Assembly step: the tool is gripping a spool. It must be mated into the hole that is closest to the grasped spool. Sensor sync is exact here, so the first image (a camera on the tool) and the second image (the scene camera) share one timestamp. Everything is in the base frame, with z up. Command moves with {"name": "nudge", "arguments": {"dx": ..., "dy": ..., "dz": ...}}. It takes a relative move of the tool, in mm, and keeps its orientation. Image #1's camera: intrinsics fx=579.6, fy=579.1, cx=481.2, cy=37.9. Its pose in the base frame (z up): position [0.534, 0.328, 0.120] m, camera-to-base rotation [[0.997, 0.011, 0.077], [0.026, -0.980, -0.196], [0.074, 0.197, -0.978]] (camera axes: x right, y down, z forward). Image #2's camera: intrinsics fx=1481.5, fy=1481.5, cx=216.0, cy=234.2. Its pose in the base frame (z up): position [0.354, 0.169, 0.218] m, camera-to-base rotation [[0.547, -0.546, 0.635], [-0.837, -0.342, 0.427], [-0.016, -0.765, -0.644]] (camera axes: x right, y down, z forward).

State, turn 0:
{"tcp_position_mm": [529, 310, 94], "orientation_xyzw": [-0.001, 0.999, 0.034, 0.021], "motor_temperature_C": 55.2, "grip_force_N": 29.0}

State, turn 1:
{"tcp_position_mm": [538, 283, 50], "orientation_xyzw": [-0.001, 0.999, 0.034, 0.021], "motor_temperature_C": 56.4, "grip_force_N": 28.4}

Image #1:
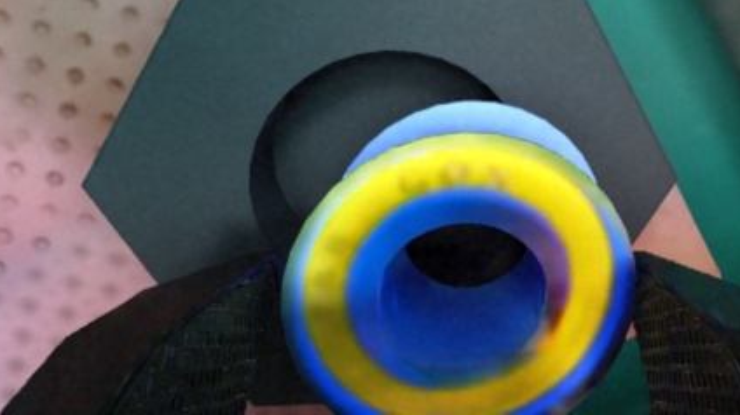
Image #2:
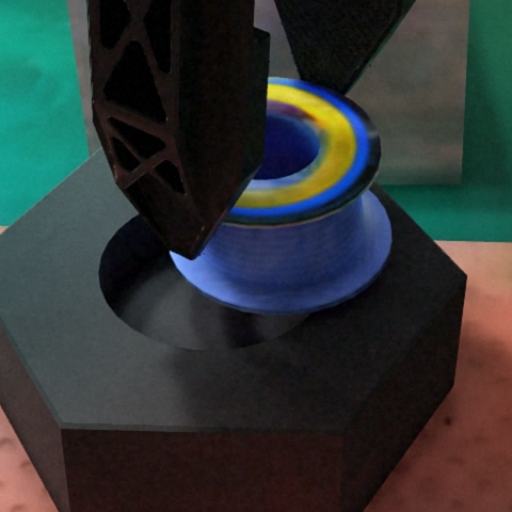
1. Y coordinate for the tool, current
283

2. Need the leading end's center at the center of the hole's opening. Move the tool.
{"name": "nudge", "arguments": {"dx": -12, "dy": 7, "dz": -2}}
